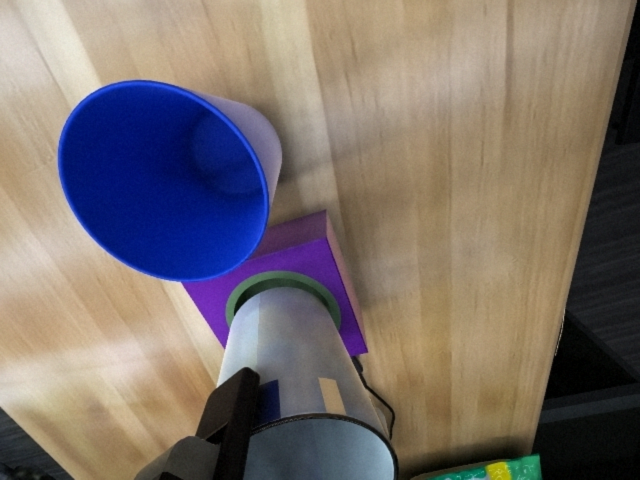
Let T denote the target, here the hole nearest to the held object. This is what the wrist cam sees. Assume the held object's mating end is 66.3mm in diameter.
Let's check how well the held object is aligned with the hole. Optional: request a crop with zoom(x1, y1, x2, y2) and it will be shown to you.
zoom(140, 180, 440, 480)
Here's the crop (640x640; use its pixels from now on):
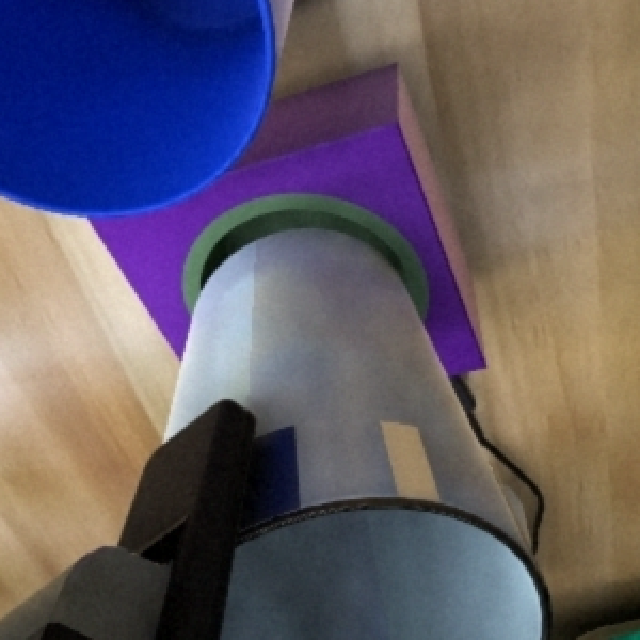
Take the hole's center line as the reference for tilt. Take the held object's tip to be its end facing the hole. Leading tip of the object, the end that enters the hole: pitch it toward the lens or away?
Toward the lens
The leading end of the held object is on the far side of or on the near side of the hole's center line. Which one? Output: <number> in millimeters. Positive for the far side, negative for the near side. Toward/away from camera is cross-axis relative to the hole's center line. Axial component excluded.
+0.7
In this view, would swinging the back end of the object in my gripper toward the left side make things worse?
No
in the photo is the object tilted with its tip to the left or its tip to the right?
left
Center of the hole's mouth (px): (305, 297)
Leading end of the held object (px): (303, 320)
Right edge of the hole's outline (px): (408, 314)
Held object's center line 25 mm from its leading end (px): (309, 373)
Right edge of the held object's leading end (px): (401, 326)
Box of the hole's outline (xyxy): [201, 209, 411, 373]
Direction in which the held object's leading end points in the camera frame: [-0.18, -0.28, 0.94]
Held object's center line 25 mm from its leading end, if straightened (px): (291, 386)
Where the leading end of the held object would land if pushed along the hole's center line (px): (307, 299)
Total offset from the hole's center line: 0.9 mm
